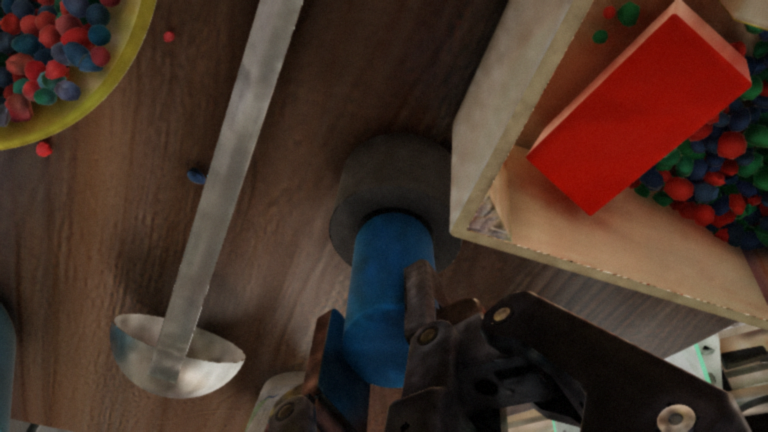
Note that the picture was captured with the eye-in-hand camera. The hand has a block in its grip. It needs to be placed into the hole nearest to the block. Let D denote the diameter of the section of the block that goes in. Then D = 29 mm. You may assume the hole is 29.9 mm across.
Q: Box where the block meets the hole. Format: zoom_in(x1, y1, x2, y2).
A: zoom_in(220, 102, 550, 432)
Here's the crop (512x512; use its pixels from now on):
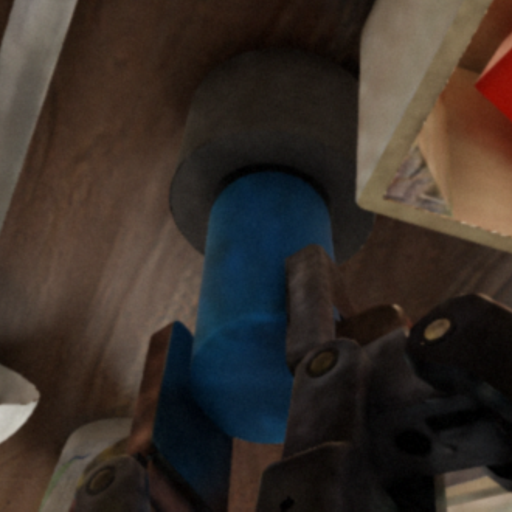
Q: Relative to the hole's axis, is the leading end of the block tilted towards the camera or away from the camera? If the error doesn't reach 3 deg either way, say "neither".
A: away
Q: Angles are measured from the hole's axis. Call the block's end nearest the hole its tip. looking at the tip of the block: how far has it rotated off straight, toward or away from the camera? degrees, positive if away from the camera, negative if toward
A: +15°
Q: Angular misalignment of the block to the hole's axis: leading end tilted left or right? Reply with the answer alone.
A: left
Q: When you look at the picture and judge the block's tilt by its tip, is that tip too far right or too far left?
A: The tip is too far left.
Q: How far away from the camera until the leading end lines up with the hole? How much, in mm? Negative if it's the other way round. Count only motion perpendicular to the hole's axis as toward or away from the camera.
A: -0.3
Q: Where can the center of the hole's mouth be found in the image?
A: (271, 210)
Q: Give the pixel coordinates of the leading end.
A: (269, 224)
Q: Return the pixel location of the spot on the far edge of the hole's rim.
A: (265, 253)
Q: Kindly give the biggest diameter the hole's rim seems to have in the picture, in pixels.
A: 124
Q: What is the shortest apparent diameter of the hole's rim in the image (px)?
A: 90
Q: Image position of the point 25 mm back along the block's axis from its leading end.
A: (269, 281)
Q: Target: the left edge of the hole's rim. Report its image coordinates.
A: (210, 202)
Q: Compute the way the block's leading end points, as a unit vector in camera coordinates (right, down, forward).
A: [0.02, -0.45, 0.89]
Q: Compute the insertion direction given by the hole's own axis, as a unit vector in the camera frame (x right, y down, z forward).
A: [0.10, -0.65, 0.75]
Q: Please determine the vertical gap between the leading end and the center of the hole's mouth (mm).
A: 4.7
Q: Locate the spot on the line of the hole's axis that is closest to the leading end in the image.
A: (269, 223)
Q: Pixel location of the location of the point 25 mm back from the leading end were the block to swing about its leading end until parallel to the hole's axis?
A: (259, 303)
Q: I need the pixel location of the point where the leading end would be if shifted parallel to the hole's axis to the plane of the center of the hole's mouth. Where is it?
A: (271, 211)
